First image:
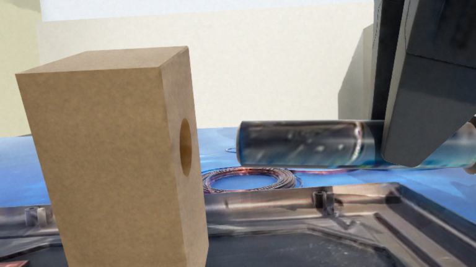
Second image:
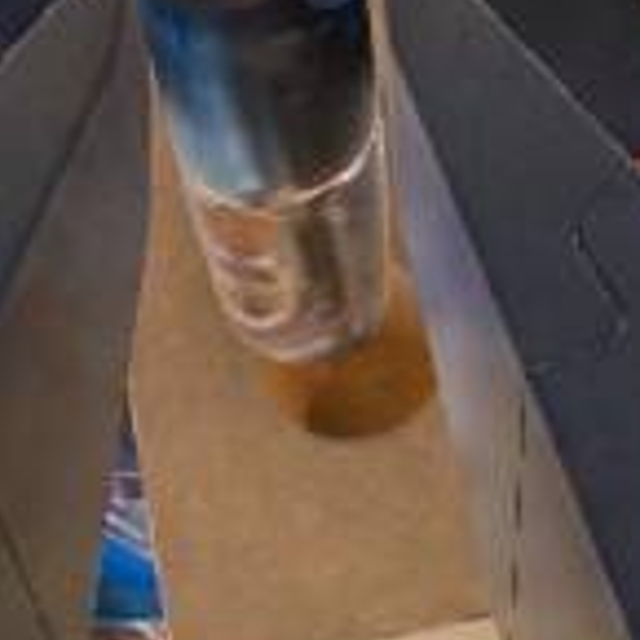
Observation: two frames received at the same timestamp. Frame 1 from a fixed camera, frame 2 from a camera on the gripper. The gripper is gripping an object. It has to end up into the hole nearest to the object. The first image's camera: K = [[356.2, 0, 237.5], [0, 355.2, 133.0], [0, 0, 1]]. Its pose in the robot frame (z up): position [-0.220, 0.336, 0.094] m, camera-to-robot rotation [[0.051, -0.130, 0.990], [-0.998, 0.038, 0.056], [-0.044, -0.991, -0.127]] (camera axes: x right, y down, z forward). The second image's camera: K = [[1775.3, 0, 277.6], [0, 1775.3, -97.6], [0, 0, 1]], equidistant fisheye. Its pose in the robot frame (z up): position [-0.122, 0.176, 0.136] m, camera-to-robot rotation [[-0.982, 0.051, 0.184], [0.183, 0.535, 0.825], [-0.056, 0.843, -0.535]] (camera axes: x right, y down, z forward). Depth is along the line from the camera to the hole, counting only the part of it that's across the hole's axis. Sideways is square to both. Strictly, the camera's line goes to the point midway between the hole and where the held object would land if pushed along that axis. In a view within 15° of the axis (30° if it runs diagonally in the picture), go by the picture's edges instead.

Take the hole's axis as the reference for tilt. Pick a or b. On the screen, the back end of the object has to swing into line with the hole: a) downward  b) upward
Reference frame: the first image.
b

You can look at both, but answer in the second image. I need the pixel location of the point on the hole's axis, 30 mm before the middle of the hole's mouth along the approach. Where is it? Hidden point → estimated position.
(306, 249)

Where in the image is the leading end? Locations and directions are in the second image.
(306, 290)

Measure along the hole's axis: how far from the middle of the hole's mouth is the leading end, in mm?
19 mm

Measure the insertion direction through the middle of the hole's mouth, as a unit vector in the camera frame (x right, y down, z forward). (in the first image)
[-1.00, 0.04, 0.06]

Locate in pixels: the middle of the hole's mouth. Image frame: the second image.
(352, 346)

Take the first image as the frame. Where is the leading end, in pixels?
(238, 143)

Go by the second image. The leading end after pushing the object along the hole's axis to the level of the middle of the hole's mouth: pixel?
(335, 349)

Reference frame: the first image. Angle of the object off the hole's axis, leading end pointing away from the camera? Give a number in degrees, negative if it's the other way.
6

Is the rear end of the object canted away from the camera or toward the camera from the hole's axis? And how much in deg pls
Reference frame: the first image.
Toward, 6°

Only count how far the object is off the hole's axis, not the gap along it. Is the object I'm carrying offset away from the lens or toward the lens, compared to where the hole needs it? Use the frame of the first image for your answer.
It's offset away from the lens.

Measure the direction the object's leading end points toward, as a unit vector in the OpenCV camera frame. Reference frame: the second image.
[0.08, 0.56, 0.83]

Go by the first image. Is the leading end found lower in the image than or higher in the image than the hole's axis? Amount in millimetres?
Higher, 1 mm

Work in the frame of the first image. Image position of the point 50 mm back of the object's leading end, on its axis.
(381, 144)

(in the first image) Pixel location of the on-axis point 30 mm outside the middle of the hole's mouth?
(268, 144)

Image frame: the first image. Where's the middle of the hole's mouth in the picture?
(186, 147)

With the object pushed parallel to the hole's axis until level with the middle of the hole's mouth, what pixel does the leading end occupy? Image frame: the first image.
(187, 145)

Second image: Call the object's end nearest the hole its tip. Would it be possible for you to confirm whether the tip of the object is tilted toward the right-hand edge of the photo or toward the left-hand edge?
It is tilted toward the left-hand edge.

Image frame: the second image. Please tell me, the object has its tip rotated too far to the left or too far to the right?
Too far to the left.
